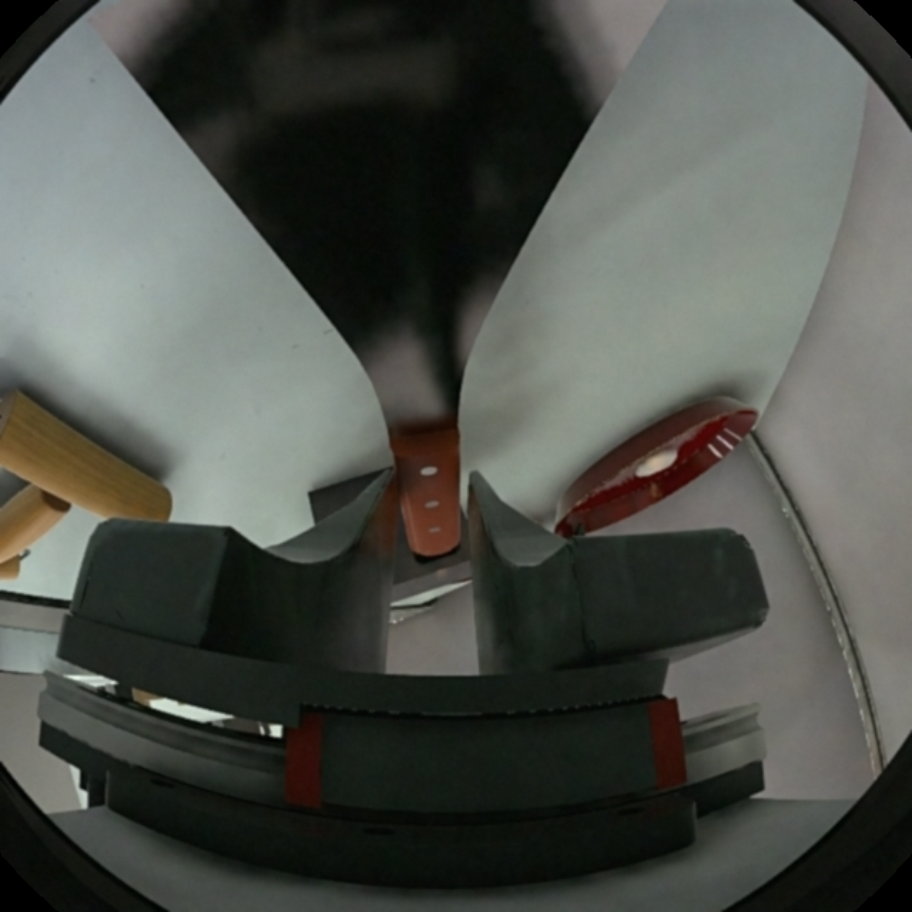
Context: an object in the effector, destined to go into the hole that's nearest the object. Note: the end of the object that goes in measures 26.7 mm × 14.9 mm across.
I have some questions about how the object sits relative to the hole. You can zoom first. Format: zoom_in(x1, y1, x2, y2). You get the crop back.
zoom_in(380, 460, 550, 630)
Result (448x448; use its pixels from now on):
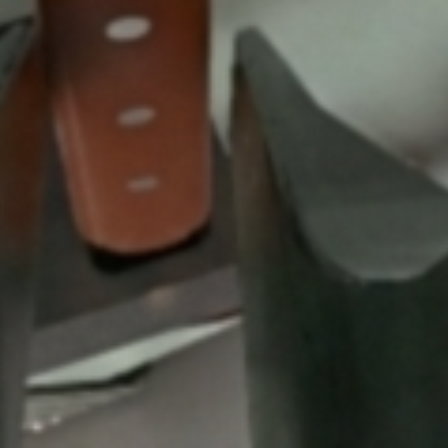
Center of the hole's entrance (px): [144, 225]
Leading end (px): [142, 215]
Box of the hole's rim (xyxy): [78, 178, 211, 274]
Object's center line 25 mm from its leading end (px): [138, 176]
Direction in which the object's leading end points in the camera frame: [-0.02, 0.48, 0.88]
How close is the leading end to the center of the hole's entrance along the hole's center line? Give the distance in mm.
Can't tell exactly from this far: about 7 to 33 mm. A closer look would help.
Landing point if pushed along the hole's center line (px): [145, 241]
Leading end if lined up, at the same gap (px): [142, 198]
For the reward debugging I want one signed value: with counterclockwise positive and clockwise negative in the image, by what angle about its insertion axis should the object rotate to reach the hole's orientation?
9.0°
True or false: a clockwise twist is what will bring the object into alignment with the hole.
False
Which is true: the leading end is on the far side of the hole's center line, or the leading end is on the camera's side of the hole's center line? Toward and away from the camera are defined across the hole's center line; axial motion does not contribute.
Camera's side
